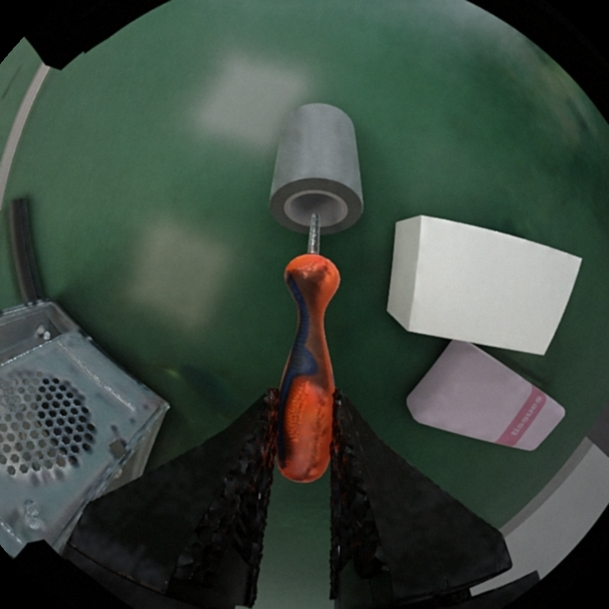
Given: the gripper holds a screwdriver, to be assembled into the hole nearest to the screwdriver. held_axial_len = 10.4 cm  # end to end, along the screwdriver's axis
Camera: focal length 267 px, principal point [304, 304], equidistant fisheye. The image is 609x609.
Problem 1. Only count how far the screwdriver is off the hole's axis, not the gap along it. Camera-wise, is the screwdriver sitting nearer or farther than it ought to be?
nearer

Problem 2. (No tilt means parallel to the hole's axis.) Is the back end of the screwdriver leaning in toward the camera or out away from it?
away

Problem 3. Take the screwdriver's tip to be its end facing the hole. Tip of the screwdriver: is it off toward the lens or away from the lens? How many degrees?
Toward the lens, 15°

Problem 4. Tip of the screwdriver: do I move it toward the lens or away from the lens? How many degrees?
Away from the lens, 15°
